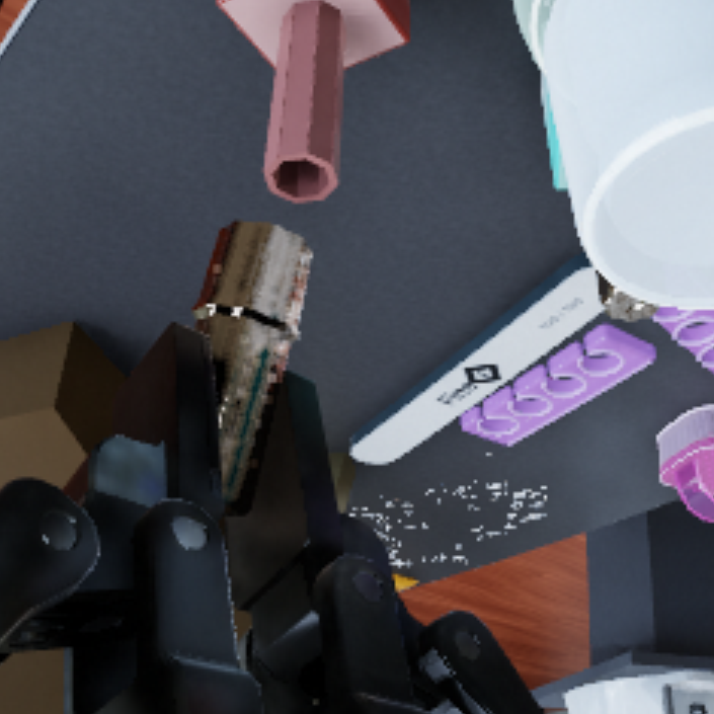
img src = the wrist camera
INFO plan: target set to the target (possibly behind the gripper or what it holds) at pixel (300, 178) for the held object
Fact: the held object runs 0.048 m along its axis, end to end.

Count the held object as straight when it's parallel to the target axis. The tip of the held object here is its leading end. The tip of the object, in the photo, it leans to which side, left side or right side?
right
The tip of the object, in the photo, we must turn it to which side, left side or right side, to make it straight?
left
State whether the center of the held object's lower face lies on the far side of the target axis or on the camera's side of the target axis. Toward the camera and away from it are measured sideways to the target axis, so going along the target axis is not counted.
Far side
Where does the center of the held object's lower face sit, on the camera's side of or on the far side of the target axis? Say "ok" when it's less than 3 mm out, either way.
Far side
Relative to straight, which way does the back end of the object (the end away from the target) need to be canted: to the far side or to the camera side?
Camera side
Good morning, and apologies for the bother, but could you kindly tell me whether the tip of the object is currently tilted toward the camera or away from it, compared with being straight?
Toward
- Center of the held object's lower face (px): (265, 242)
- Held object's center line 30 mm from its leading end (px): (225, 403)
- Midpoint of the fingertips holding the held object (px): (215, 386)
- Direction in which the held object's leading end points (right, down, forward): [0.23, -0.92, 0.31]
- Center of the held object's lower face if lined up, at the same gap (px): (297, 221)
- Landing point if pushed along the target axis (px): (270, 200)
